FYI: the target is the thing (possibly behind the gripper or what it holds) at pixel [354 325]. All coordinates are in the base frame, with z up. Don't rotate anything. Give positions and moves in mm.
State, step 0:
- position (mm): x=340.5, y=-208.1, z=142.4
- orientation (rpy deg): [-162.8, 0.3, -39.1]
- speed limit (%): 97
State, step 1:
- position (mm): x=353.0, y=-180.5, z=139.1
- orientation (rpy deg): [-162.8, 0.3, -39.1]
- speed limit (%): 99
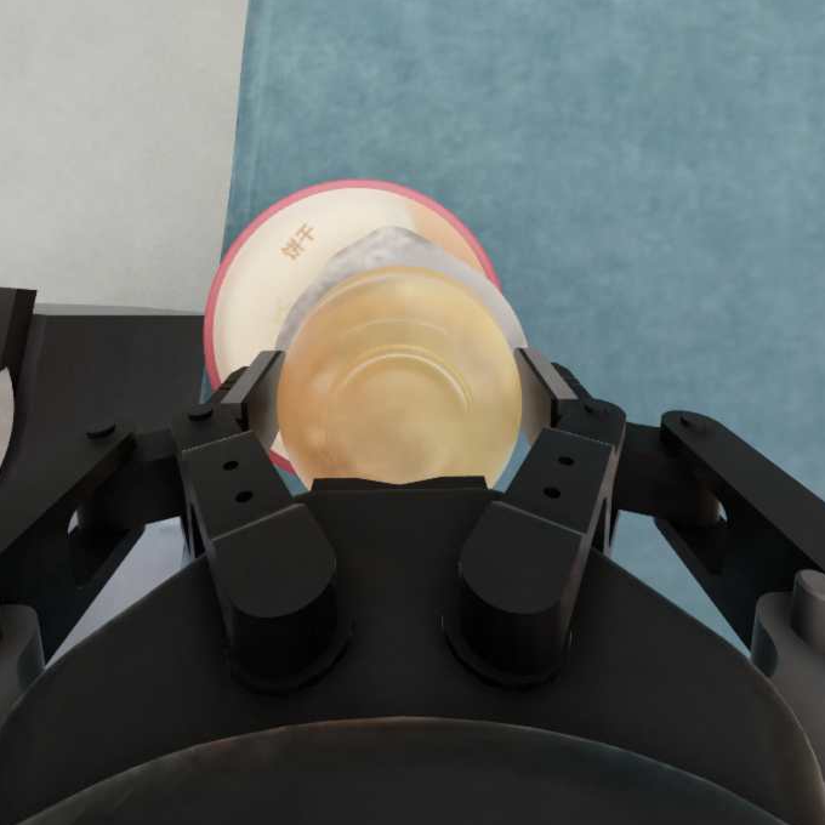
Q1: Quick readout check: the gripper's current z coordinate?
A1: 139.1 mm
